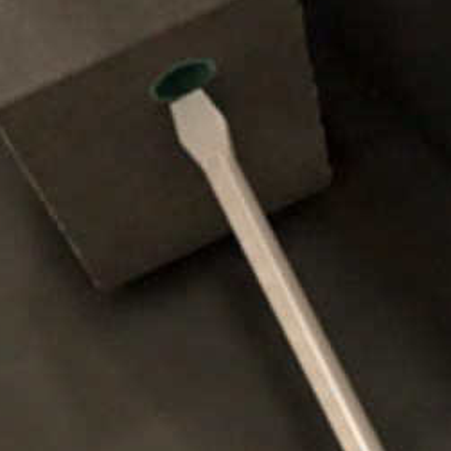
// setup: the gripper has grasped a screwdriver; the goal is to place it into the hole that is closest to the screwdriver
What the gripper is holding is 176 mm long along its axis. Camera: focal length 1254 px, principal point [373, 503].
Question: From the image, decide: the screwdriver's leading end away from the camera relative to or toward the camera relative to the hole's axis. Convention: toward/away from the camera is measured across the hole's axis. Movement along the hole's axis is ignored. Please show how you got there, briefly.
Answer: Leading end at [186, 98], hole at [183, 80]
Gap along the axis ≈ 2.0 mm
Pushed straight in, it lands at [181, 88]
Its miss has a component of 6.2 px away from the camera
Scale that way ≈ 4.01 px/mm
Offset = 6.2 / 4.01 = 1.5 mm
Answer: Away

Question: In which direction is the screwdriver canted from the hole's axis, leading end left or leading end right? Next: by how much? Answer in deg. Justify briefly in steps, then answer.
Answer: Leading end at [186, 98]
50 mm back along its center line: [321, 366]
If it were straight, that would be at [327, 366]
The difference has a component of 5.1 px left
At about 7.0 px/mm, that's 5.1 / 7.0 = 0.7 mm
Its tail end leans asin(0.7 / 50) = 1° that way, so its leading end points right
Answer: Right, 1 degree

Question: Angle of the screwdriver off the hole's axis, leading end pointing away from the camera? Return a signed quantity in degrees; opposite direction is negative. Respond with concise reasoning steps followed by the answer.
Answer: Leading end at [186, 98]
50 mm back along its center line: [321, 366]
If it were straight, that would be at [327, 366]
The difference has a component of 3.5 px toward the camera
At about 2.62 px/mm, that's 3.5 / 2.62 = 1.3 mm
Its tail end leans asin(1.3 / 50) = 1° that way, so its leading end points away from the camera
Answer: 1

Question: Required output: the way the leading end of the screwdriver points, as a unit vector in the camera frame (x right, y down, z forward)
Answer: [-0.43, -0.86, 0.29]
